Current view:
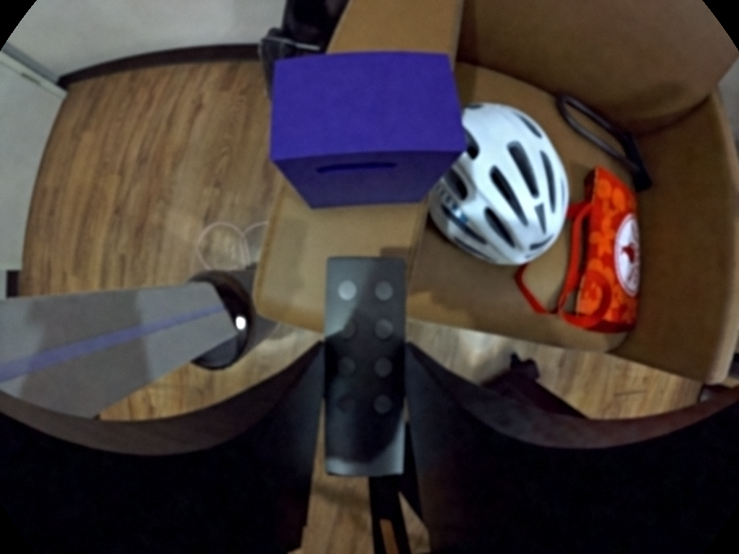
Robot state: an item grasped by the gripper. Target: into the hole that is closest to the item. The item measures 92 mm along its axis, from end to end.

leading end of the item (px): (366, 258)
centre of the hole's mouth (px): (356, 167)
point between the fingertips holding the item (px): (361, 348)
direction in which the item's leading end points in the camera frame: [0.01, -0.98, 0.18]
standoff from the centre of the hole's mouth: 36.9 mm
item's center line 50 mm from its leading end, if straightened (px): (373, 374)
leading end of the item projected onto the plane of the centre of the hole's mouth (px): (360, 172)
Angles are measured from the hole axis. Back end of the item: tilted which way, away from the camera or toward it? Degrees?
Toward the camera, 12°
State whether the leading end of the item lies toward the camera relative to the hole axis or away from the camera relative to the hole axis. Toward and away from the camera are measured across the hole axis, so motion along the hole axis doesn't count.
away
